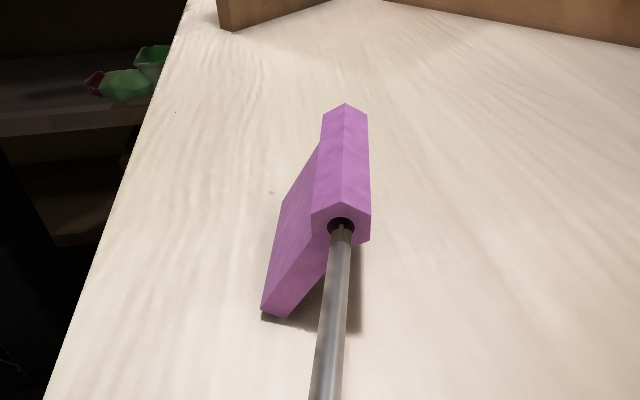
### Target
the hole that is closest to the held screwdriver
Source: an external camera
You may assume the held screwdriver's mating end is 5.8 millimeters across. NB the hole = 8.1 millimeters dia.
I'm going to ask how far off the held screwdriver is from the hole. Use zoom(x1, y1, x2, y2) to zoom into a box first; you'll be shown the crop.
zoom(250, 200, 410, 360)
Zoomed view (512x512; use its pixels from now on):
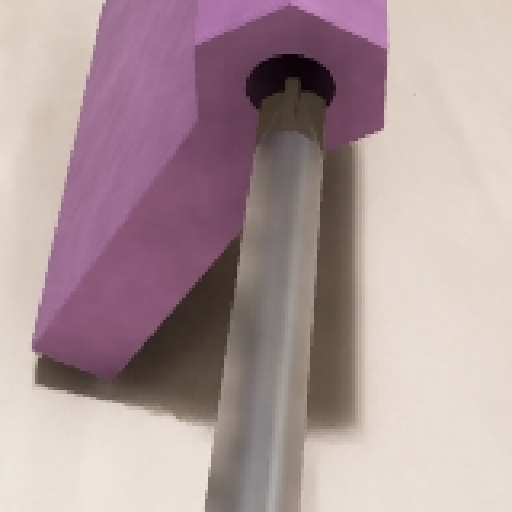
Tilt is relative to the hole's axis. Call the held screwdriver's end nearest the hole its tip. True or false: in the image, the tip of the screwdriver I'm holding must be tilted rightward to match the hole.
False
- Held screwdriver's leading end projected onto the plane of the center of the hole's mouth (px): (295, 89)
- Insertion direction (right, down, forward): [0.06, -0.62, 0.78]
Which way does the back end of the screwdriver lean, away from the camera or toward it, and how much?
Toward the camera, 10 degrees.
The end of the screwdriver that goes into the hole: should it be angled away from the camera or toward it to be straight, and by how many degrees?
Toward the camera, 10°
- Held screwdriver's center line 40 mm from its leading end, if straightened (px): (280, 494)
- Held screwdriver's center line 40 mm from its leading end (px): (260, 424)
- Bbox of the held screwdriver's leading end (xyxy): [257, 64, 332, 128]
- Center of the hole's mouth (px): (290, 88)
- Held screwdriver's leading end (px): (294, 96)
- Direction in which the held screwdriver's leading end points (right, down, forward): [0.10, -0.47, 0.87]
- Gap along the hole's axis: 1.0 mm
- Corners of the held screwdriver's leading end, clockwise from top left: (257, 96), (293, 64), (332, 96), (296, 128)
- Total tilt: 10°
